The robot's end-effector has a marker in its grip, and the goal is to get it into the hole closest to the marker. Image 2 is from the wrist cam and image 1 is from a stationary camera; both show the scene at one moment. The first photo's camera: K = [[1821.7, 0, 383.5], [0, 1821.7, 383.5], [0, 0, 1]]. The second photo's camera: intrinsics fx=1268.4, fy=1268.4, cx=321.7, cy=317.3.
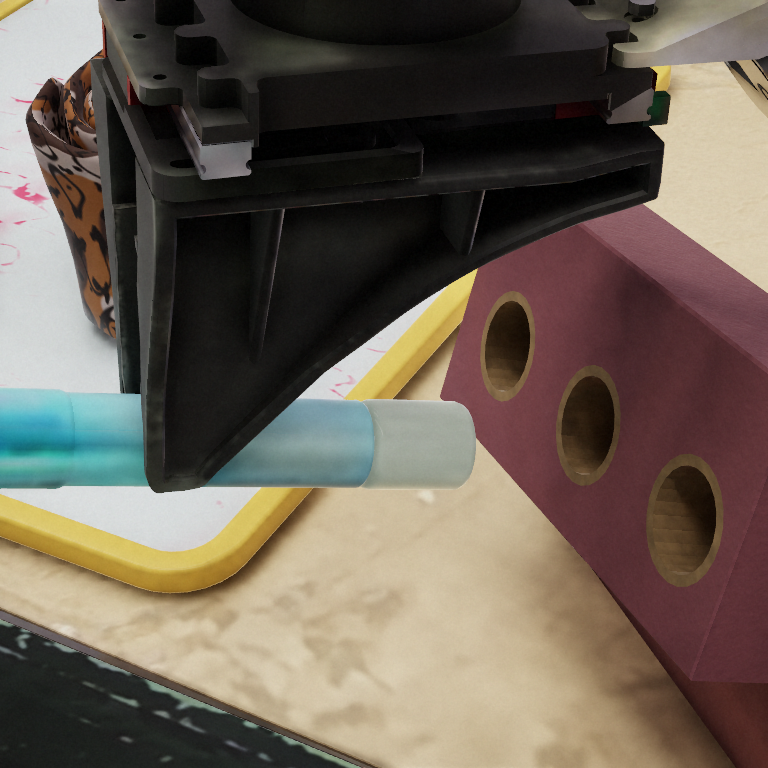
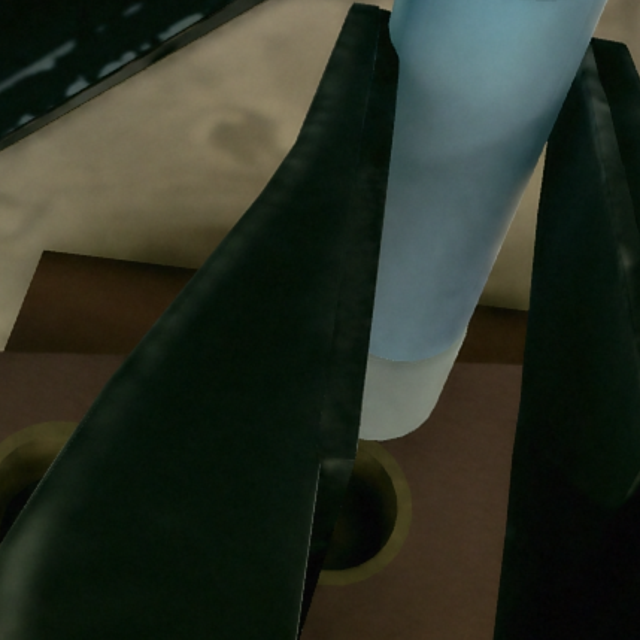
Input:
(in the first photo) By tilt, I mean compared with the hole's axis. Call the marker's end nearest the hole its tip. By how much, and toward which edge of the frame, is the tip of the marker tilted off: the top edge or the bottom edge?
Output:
4° toward the top edge
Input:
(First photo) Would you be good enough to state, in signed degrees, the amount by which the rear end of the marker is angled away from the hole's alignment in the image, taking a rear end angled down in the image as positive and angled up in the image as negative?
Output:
+4°
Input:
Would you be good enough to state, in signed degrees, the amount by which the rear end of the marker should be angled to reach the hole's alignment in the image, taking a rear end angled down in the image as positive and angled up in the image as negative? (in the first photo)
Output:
-4°
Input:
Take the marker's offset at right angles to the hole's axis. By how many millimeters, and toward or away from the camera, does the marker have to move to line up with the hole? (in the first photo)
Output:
6.8 mm toward the camera.
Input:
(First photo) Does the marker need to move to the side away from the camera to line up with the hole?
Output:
No
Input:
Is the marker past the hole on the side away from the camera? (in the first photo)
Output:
Yes
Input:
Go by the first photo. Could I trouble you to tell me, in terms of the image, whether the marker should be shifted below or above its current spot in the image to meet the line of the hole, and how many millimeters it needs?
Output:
Above, 7.6 mm
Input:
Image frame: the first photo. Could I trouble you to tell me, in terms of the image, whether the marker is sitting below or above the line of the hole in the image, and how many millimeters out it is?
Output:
Below, 7.6 mm
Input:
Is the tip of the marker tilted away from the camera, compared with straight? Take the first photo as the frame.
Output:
No
